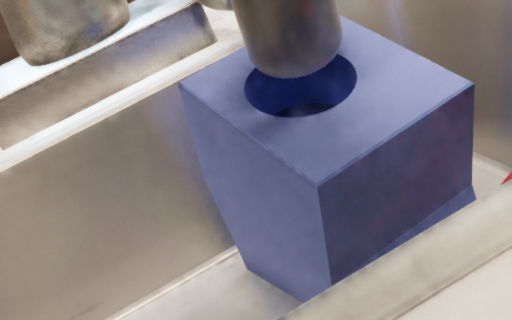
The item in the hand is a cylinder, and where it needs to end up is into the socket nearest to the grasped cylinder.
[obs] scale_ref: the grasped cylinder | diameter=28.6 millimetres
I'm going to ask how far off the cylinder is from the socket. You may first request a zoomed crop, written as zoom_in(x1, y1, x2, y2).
zoom_in(190, 0, 430, 240)
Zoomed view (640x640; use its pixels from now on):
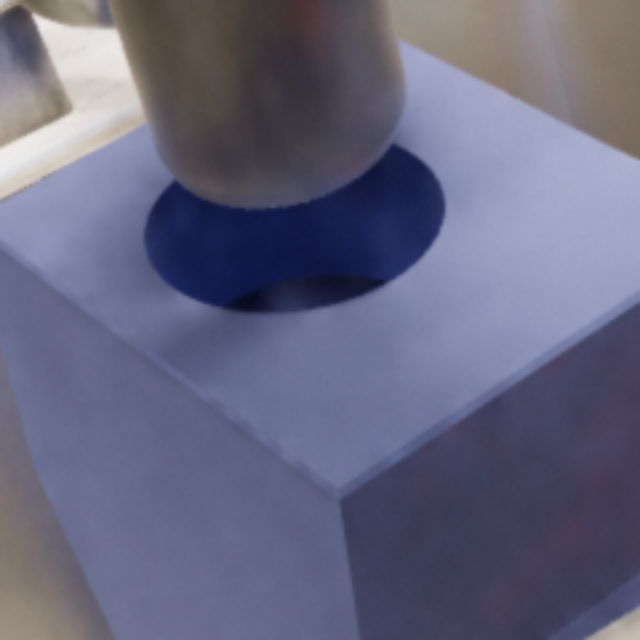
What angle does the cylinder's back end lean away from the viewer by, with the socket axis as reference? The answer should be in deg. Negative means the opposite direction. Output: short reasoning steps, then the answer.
If it were straight, the cylinder would be seen about 57° from end-on
It's seen about 51° from end-on
Its back end leans 57 - 51 = 6° toward the viewer, so its leading end points away from the viewer
Answer: -6
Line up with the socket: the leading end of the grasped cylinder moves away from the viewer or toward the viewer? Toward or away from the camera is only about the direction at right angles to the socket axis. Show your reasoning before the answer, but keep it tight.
Leading end at (282, 125), socket at (293, 217)
Gap along the axis ≈ 5.0 mm
Pushed straight in, it lands at (288, 162)
Its miss has a component of 54.9 px away from the viewer
Scale that way ≈ 5.22 px/mm
Offset = 54.9 / 5.22 = 10.5 mm
Answer: toward
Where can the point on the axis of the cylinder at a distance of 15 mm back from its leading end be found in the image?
(254, 18)
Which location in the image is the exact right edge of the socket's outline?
(444, 194)
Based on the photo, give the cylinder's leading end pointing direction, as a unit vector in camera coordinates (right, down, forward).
[0.23, 0.65, 0.72]
